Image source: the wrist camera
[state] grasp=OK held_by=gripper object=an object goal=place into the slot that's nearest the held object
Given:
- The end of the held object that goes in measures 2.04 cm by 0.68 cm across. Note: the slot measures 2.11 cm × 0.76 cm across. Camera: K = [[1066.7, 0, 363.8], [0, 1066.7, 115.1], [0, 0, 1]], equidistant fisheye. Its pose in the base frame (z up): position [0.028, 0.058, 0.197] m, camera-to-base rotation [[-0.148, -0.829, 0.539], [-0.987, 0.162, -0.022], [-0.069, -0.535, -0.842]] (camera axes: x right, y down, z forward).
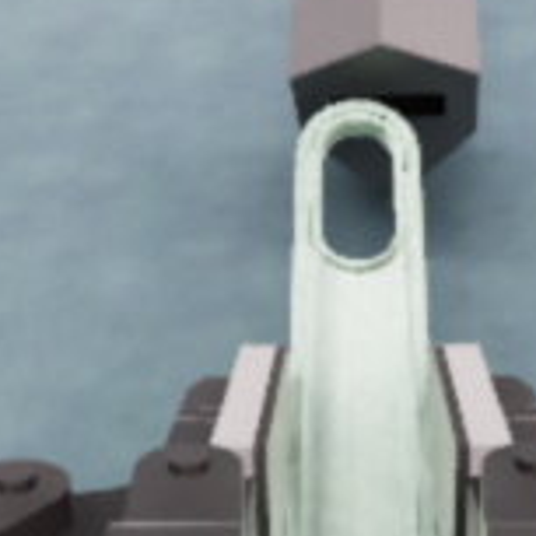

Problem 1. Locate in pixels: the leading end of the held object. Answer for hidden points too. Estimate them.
[357, 107]

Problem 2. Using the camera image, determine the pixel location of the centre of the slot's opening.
[386, 106]

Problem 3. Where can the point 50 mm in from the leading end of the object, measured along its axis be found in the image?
[359, 392]

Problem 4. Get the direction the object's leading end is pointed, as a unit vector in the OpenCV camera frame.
[-0.01, -0.88, 0.48]

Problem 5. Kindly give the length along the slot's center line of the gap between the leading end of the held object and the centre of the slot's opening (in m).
0.0039 m

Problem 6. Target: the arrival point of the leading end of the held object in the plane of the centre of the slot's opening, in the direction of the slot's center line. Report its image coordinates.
[358, 88]

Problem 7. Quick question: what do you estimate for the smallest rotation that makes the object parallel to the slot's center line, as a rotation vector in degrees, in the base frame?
[1, 4, -1]

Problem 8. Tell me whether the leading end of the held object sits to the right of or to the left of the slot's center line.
Left

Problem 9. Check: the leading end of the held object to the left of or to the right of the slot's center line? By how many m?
Left, 0.0050 m

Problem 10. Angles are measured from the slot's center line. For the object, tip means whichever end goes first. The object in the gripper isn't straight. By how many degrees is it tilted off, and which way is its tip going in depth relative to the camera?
4°, tip toward the camera

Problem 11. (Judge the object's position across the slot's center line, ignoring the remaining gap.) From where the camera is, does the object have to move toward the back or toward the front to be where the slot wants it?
back

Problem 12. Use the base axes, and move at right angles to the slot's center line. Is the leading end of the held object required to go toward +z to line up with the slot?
No

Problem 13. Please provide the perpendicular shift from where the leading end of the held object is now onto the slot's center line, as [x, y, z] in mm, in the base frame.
[-0.7, -4.5, -6.0]

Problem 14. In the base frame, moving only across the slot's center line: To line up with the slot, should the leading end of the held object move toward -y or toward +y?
-y
